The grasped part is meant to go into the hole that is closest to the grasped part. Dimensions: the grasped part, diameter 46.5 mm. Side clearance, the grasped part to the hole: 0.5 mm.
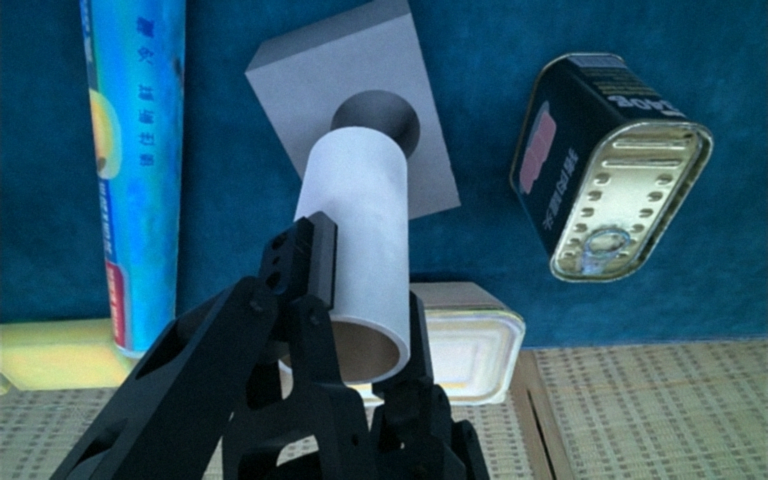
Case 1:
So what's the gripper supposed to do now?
Tilt the grasped part's tail end 3.3° right and 6.5° closer to the camera, pivoting on its leading end. Move the grasped part 9 mm right and 2 mm closer to the camera. Then guide it straight in.

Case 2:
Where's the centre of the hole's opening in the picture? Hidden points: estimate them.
[375, 133]

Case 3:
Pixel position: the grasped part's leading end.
[357, 169]

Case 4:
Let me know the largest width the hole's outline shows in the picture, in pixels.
90 px

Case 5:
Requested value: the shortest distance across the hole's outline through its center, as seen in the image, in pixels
82 px

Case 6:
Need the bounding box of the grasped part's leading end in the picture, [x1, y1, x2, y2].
[308, 126, 406, 205]

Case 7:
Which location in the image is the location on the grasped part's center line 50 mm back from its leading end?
[349, 247]

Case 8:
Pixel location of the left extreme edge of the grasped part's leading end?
[308, 167]

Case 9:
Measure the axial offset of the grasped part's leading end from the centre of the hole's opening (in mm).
33 mm

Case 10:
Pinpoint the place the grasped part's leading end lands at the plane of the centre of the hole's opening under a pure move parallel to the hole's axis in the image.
[358, 136]

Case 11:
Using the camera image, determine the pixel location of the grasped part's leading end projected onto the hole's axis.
[376, 165]

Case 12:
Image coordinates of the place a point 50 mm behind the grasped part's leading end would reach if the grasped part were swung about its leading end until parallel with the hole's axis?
[356, 237]
